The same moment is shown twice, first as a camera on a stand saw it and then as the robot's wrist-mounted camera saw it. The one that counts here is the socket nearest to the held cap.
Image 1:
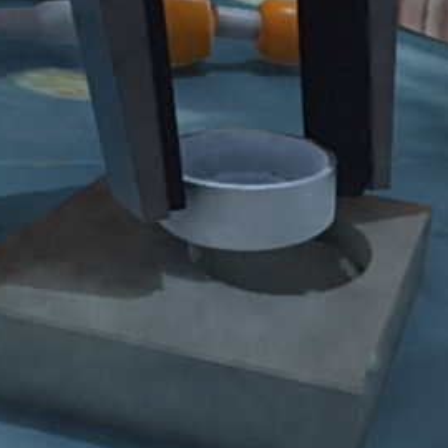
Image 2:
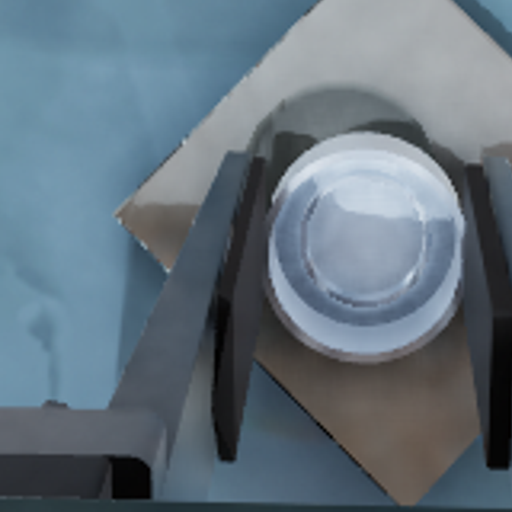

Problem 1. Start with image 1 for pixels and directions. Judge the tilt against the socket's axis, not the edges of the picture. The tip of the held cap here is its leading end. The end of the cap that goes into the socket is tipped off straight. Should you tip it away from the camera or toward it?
away

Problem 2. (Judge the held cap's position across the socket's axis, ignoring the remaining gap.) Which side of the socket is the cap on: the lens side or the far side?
the far side

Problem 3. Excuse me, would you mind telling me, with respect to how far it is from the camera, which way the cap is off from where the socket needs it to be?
Too far from the camera
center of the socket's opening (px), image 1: [282, 246]
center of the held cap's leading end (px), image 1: [246, 214]
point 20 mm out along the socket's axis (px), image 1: [285, 150]
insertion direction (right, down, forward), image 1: [-0.12, 0.84, 0.52]
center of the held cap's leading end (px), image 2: [365, 230]
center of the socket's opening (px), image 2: [338, 184]
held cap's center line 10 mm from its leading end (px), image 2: [364, 251]
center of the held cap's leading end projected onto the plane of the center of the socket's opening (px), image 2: [365, 223]
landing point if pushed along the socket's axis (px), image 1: [246, 234]
